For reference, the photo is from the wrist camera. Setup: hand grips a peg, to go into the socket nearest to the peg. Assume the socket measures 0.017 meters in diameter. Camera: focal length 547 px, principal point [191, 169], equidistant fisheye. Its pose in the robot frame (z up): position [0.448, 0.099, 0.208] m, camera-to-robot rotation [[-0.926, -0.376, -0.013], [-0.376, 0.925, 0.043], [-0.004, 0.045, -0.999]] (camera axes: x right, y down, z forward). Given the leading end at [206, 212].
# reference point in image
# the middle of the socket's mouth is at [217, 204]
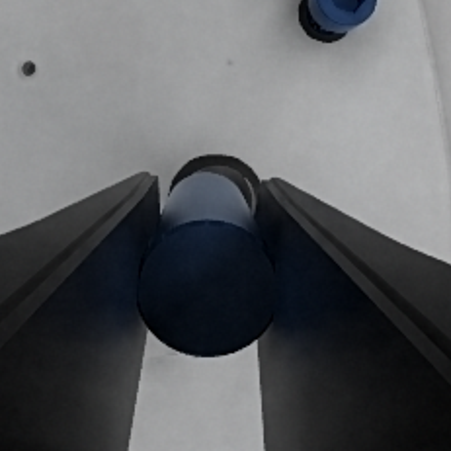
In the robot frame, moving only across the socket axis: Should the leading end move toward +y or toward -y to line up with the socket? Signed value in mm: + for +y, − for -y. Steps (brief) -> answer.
Move to the right ≈ 2.8 mm, along [-0.93, -0.38, 0.00]
Move toward the bottom of the picture ≈ -0.2 mm, along [-0.38, 0.93, 0.00]
y: 2.8 × -0.38 + -0.2 × 0.93 = -1.2 mm
So: -1.2
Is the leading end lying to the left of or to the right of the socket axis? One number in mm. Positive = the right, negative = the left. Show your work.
Leading end at [206, 212], socket at [217, 204]
Gap along the axis ≈ 12.7 mm
Pushed straight in, it lands at [204, 205]
Its miss has a component of 12.6 px to the left
Scale that way ≈ 4.53 px/mm
Offset = 12.6 / 4.53 = 2.8 mm
So: -2.8
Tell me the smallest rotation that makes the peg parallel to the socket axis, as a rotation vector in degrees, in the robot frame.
[3, 0, 0]
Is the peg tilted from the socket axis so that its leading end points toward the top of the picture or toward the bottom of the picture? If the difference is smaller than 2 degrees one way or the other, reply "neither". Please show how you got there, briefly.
Leading end at [206, 212]
30 mm back along its center line: [207, 249]
If it were straight, that would be at [210, 237]
The difference has a component of 11.7 px toward the bottom of the picture
At about 6.84 px/mm, that's 11.7 / 6.84 = 1.7 mm
Its back end leans asin(1.7 / 30) = 3° that way, so its leading end points toward the top of the picture
So: Up
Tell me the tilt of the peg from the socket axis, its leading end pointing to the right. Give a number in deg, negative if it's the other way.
1
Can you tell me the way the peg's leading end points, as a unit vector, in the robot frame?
[0.01, -0.06, -1.00]
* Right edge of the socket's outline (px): [256, 204]
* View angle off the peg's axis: 10 degrees
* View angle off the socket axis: 7 degrees
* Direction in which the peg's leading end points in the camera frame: [0.02, -0.10, 0.99]
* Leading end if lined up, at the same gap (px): [220, 211]
